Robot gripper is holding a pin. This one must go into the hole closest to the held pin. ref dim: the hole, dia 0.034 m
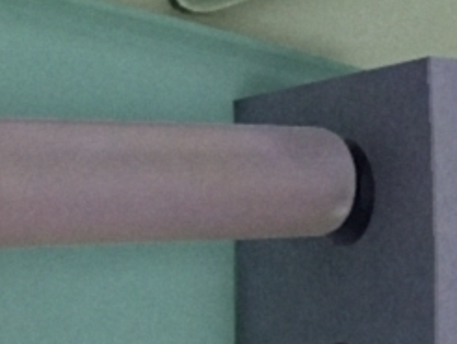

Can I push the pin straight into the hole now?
Not yet. Tilt the pin's rear end 4° away from the camera, pivoting on its leading end. Shift the pin 3.1 mm down in the image and 11.1 mm away from the camera. Then slide it straight in.

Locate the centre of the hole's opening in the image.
(339, 192)

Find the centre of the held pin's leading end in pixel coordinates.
(323, 181)

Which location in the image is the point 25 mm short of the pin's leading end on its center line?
(250, 181)

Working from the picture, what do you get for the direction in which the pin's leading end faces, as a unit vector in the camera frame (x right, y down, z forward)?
[0.84, -0.02, 0.54]

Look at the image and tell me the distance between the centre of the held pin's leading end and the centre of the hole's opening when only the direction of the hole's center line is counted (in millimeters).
13.7

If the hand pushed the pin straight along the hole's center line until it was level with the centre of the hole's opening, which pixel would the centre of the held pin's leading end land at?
(361, 181)
